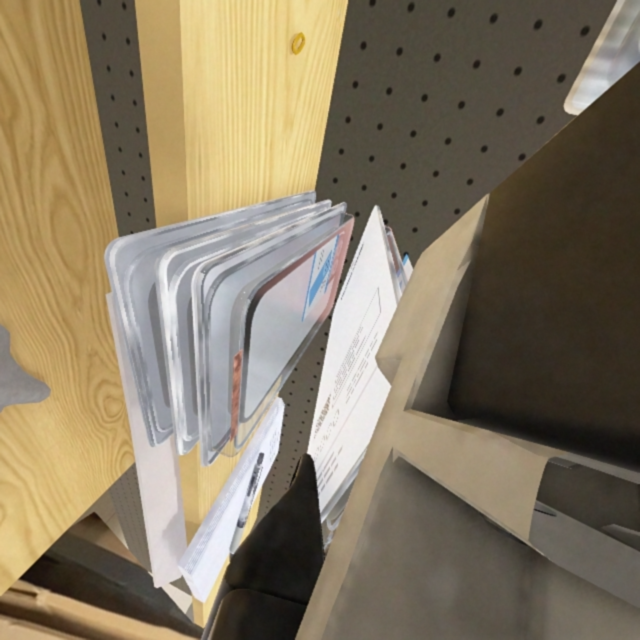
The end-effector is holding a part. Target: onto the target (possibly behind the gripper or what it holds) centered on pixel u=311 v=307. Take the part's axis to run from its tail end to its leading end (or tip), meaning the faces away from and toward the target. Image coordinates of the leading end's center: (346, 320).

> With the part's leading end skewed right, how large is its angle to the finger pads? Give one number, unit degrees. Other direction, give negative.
-90
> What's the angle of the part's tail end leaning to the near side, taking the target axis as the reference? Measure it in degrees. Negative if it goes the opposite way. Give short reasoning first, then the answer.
If it were straight, the part would be seen about 86° from end-on
It's seen about 98° from end-on
Its tail end leans 98 - 86 = 12° to the far side, so its leading end points to the near side
Final answer: -12
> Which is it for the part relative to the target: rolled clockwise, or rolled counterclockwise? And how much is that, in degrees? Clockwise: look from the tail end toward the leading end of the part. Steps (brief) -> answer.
Across its leading end, its midline runs from (320, 380) to (382, 236)
Matched to the target, that would run from (320, 380) to (382, 235)
So it's rolled about 1° counterclockwise
Final answer: Counterclockwise, 1°
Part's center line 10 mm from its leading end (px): (362, 325)
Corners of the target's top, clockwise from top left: (236, 299), (357, 214), (332, 309), (229, 471)
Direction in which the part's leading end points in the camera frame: [-0.95, -0.32, -0.05]
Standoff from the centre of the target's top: 25.3 mm
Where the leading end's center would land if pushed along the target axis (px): (307, 307)
